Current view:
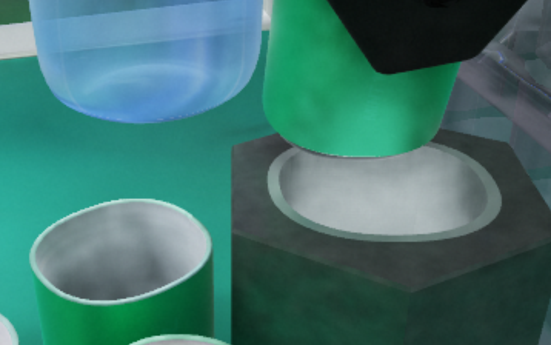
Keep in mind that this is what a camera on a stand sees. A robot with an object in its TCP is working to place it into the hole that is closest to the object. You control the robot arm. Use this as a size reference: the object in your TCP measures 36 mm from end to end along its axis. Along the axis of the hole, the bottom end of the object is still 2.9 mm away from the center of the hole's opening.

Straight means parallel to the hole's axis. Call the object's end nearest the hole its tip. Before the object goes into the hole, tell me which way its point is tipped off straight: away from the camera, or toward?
Away
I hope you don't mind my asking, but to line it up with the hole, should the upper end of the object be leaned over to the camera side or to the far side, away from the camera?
Far side
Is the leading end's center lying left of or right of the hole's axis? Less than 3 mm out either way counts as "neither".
left
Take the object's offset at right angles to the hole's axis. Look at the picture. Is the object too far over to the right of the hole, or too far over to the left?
left
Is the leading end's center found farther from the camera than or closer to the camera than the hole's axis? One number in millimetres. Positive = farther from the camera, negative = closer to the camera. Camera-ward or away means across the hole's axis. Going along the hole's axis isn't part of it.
16.1
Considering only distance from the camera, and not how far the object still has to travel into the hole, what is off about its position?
It is too far from the camera
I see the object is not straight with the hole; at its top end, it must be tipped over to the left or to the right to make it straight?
It must be tipped to the left.
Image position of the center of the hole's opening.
(378, 183)
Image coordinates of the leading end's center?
(345, 121)
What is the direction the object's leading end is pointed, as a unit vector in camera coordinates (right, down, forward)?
[0.07, 0.71, 0.70]
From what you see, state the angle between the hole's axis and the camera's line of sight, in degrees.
59°
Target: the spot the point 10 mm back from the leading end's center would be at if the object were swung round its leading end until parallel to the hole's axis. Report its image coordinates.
(349, 71)
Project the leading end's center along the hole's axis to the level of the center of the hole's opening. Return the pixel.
(344, 135)
